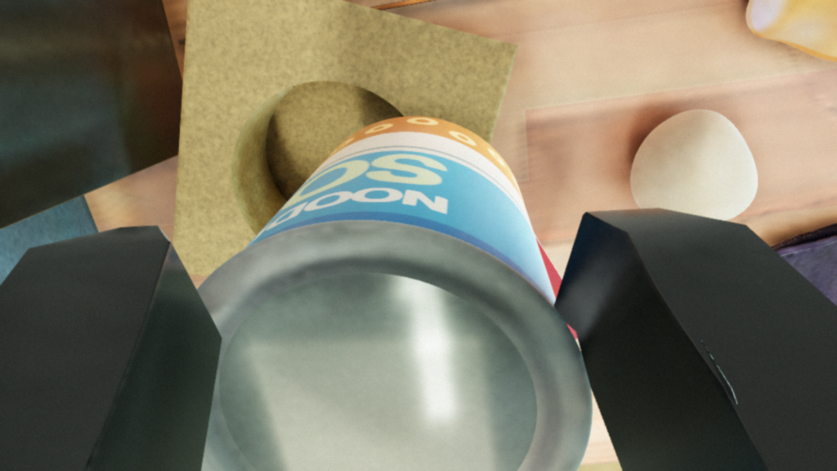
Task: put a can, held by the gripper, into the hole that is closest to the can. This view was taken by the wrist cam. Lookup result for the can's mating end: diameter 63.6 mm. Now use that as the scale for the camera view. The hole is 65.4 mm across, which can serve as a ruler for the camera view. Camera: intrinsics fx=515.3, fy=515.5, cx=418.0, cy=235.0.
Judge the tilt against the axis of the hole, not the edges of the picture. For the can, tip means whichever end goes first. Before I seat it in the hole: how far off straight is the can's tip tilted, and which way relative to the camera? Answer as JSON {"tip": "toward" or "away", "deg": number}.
{"tip": "toward", "deg": 2}

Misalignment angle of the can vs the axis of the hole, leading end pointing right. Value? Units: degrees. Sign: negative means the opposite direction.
3

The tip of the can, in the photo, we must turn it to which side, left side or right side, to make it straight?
left

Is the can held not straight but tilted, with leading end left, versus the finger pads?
no

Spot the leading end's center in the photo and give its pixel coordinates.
[415, 224]

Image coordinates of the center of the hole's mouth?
[331, 184]

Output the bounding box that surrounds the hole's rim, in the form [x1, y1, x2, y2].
[231, 81, 430, 273]

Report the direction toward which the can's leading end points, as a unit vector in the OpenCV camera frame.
[0.08, -0.40, 0.91]

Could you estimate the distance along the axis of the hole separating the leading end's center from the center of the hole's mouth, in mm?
20.2

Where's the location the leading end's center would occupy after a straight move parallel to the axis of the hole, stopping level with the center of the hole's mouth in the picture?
[416, 202]

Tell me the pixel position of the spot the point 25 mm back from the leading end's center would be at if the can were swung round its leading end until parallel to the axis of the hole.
[414, 259]
